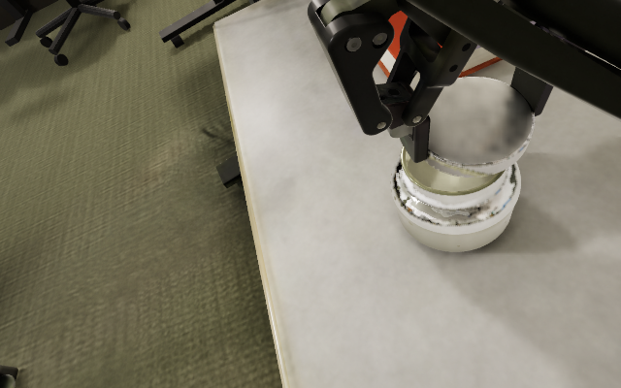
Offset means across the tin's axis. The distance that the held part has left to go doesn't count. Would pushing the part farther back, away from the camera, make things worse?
Yes
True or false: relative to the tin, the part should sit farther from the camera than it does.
False
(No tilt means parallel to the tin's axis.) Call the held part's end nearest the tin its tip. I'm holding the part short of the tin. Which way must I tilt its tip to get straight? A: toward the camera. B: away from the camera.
A
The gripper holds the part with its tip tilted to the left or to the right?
The tip is tilted to the left.
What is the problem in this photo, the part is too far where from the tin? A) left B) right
B
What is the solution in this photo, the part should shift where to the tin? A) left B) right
A
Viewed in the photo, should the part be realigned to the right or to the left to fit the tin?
Left
